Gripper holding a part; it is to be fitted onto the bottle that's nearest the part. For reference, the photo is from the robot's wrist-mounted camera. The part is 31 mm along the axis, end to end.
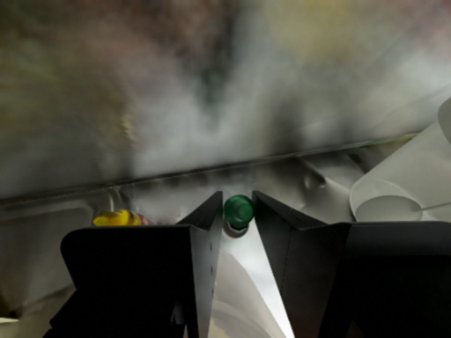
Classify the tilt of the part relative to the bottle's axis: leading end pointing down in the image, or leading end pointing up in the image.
up
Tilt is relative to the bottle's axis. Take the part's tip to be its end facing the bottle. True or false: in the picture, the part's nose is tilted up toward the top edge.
True
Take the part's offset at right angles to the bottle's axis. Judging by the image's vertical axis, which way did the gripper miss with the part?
Up
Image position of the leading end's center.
(237, 209)
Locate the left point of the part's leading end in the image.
(222, 209)
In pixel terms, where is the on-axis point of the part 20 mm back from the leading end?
(240, 210)
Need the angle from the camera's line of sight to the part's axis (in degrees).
5
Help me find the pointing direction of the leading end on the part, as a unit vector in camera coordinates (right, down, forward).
[-0.01, 0.22, 0.97]
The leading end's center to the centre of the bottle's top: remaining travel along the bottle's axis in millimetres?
Hard to tell when looking along the axis: roughly 0 to 13 mm. A look from the side would help.
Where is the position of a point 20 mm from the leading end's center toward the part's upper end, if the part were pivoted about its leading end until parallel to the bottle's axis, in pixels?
(239, 201)
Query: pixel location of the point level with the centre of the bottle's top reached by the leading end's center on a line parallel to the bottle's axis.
(236, 211)
